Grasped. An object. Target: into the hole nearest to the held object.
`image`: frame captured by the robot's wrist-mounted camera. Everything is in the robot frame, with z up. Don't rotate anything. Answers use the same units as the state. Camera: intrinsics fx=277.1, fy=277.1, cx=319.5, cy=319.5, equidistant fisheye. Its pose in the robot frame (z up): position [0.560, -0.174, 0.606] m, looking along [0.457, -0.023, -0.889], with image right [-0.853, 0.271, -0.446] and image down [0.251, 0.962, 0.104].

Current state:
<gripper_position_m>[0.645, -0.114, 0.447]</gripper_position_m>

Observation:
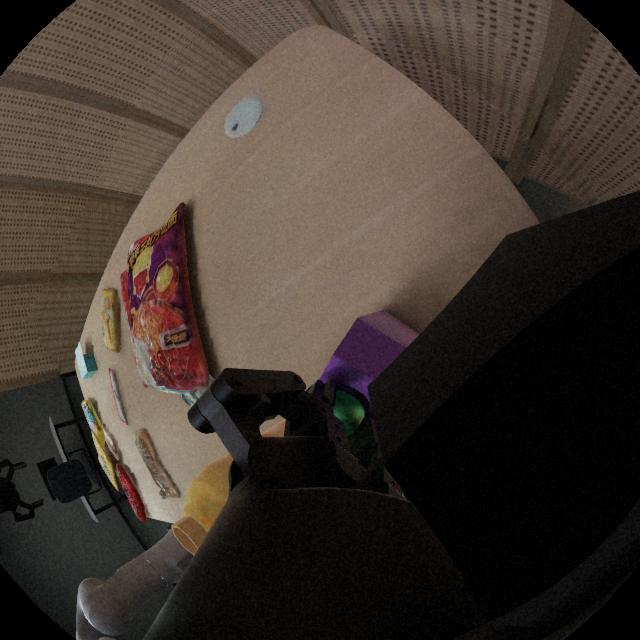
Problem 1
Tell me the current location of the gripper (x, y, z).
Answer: [0.645, -0.114, 0.447]

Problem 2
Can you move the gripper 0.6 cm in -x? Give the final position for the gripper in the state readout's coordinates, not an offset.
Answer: [0.639, -0.114, 0.447]
